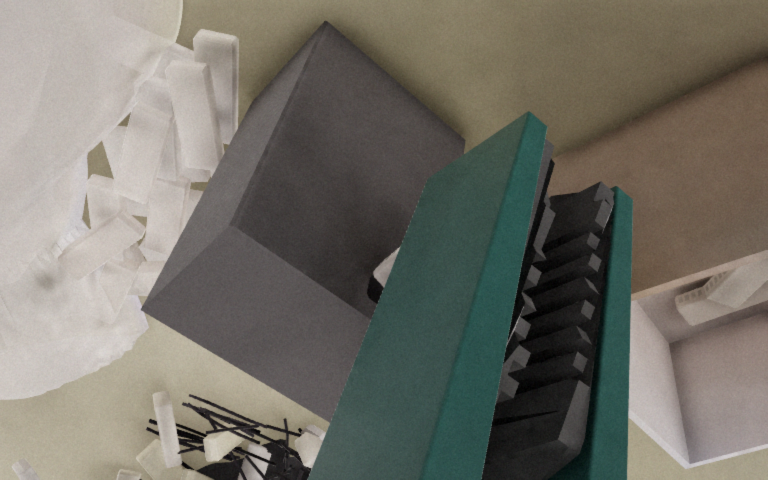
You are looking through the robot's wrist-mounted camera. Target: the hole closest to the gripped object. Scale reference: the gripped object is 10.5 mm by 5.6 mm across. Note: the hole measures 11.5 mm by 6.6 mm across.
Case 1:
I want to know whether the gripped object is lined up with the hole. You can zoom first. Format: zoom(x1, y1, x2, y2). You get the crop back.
zoom(330, 230, 450, 350)
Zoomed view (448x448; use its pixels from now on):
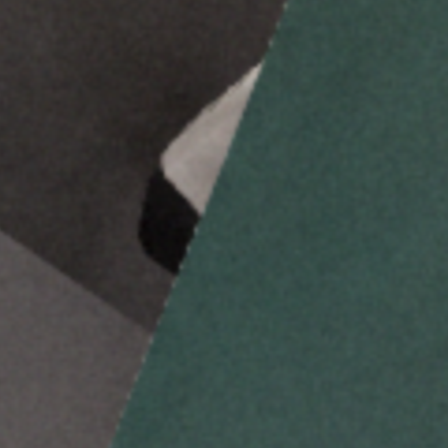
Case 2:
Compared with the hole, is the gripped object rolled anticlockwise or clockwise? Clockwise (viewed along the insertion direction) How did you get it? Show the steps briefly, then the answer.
Across its leading end, its midline runs from (165, 144) to (299, 288)
Matched to the hole, that would run from (157, 163) to (306, 268)
So it's rolled about 20° clockwise
Answer: clockwise
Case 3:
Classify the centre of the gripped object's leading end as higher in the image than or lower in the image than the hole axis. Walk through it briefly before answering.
Leading end at (232, 216), hole at (226, 258)
Gap along the axis ≈ 1.5 mm
Pushed straight in, it lands at (214, 229)
Its miss has a component of 30.7 px toward the top of the picture
Scale that way ≈ 18.86 px/mm
Offset = 30.7 / 18.86 = 1.6 mm
Answer: higher
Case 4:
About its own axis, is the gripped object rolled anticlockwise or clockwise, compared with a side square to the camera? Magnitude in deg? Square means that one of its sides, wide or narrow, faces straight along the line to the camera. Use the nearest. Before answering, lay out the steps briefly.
Across its leading end, its midline runs from (165, 144) to (299, 288)
Square to the camera, that would run from (172, 138) to (294, 295)
So it's rolled about 9° anticlockwise
Answer: 9 deg anticlockwise
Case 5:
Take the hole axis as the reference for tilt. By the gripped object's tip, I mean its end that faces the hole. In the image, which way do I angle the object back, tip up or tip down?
Tip up
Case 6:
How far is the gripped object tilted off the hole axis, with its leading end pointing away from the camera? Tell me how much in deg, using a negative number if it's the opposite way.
-5
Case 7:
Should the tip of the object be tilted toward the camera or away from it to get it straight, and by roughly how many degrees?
Away from the camera, 5°
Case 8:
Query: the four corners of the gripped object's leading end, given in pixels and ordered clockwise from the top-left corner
(184, 121), (315, 263), (283, 314), (146, 167)
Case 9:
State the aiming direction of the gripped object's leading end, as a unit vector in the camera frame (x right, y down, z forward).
[-0.65, 0.55, 0.52]
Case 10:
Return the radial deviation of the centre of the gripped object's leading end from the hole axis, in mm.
1.7
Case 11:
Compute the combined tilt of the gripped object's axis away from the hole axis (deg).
6
